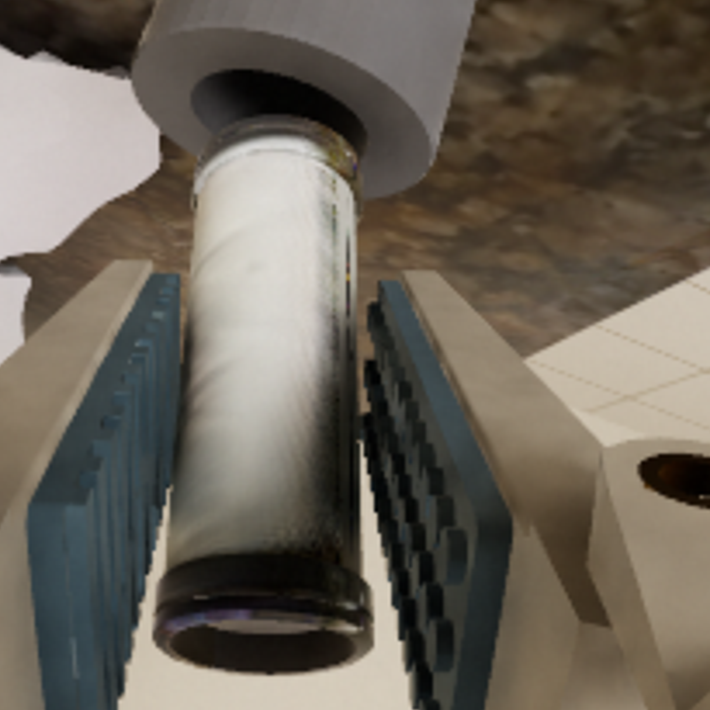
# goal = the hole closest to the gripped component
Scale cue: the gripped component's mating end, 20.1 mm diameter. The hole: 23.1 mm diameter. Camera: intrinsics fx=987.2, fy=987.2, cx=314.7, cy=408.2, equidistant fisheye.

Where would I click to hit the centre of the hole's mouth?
[278, 123]
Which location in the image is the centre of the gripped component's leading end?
[278, 173]
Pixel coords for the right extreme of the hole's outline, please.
[366, 152]
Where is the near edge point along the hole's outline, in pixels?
[293, 77]
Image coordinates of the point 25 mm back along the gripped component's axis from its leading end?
[272, 341]
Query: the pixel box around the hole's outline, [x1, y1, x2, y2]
[190, 69, 369, 170]
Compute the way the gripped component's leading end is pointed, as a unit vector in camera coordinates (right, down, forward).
[0.00, -0.86, 0.52]
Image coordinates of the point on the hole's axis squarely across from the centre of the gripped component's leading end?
[262, 171]
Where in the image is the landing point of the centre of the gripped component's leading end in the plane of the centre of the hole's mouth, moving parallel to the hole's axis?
[294, 125]
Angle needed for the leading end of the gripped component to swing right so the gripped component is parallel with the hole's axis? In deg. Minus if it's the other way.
11
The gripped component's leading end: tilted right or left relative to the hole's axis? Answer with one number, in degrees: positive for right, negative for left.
-11
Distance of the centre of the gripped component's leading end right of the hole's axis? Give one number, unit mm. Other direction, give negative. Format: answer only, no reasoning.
2.0
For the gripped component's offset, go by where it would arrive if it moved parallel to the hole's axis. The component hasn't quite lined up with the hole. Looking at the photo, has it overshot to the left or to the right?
It has overshot to the right.
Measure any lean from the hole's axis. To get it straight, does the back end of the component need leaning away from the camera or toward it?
Away from the camera
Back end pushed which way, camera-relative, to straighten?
Away from the camera.
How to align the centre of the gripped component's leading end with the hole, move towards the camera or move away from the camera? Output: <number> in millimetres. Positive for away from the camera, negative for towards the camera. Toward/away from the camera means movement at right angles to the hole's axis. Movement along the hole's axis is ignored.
0.8
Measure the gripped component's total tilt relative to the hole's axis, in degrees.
23
